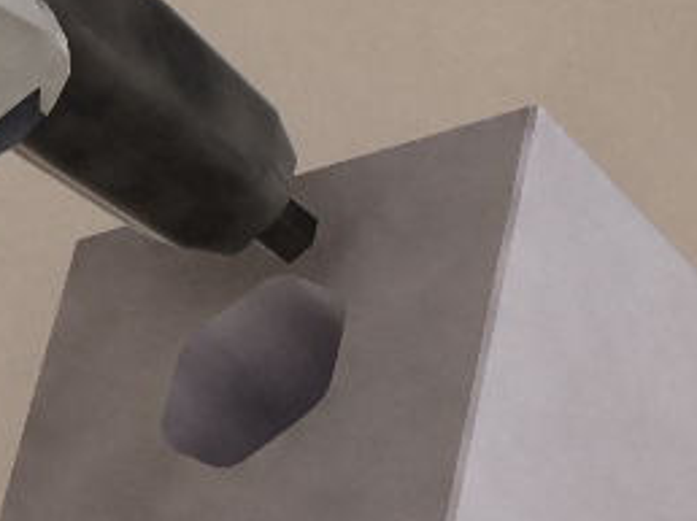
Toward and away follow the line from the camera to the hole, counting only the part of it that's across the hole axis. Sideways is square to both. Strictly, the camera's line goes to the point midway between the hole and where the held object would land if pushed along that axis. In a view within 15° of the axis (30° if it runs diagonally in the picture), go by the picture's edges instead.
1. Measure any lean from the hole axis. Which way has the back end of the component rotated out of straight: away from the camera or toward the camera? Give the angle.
Away from the camera, 1.8°
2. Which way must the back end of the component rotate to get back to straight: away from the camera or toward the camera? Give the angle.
Toward the camera, 1.8°
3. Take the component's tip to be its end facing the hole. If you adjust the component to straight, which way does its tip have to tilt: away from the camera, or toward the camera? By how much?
Away from the camera, 1.8 degrees
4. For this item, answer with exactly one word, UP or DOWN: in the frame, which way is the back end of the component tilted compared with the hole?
DOWN
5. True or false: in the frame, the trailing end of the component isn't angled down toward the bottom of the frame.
False
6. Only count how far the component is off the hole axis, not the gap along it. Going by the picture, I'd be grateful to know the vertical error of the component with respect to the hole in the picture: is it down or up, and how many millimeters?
Up, 11.4 mm
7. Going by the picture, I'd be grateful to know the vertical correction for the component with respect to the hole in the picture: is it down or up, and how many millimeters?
Down, 11.4 mm
